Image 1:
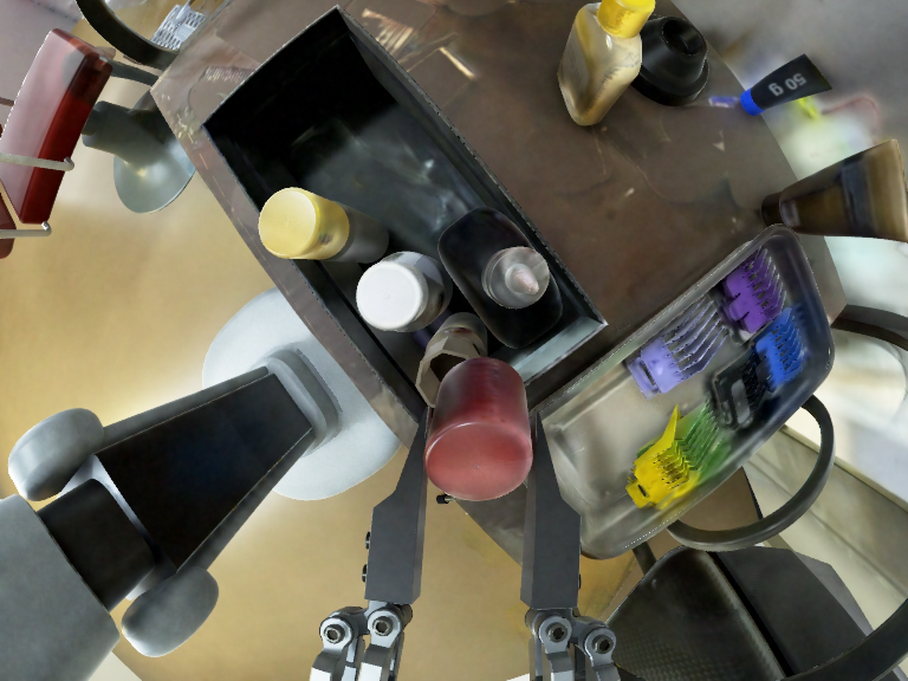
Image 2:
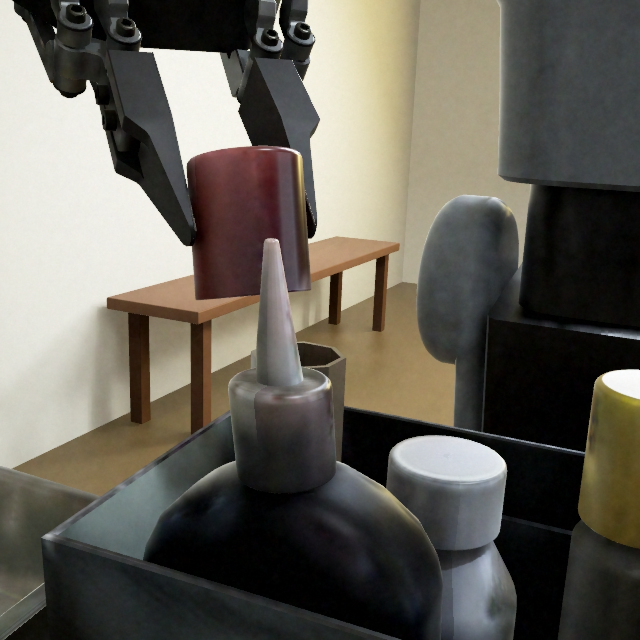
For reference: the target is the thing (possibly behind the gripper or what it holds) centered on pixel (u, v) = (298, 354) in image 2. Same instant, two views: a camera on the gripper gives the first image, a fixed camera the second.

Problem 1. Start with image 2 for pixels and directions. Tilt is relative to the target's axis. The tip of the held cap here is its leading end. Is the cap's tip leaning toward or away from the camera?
It's leaning toward the camera.

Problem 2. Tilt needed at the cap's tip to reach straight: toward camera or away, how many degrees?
Away, 12°

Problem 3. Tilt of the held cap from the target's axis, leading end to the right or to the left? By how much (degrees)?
7 degrees right

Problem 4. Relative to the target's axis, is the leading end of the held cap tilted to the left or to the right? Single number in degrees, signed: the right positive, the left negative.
7

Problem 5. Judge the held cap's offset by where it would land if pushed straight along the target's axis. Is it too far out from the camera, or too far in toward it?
Too far in toward the camera, 6.0 mm.

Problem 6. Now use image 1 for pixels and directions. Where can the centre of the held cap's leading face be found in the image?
(481, 396)

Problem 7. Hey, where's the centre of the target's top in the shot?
(447, 381)

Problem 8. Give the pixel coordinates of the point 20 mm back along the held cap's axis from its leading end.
(481, 429)

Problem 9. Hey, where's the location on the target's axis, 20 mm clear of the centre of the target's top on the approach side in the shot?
(442, 396)

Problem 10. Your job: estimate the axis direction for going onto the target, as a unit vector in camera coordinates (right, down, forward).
[0.07, -0.17, 0.98]

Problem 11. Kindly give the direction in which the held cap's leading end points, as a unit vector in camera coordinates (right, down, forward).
[0.06, -0.41, 0.91]

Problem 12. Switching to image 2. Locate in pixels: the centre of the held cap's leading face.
(254, 295)

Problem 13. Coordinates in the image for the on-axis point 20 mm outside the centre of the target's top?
(300, 283)

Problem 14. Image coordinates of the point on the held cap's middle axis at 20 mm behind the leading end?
(247, 219)

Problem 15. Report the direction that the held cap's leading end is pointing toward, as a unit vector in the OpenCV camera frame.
[0.09, 1.00, 0.04]

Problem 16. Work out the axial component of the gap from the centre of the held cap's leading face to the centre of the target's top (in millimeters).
17.7

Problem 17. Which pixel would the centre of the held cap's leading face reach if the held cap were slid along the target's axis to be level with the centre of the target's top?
(253, 359)

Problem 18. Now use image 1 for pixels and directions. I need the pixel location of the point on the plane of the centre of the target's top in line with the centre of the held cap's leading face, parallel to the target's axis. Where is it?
(482, 382)
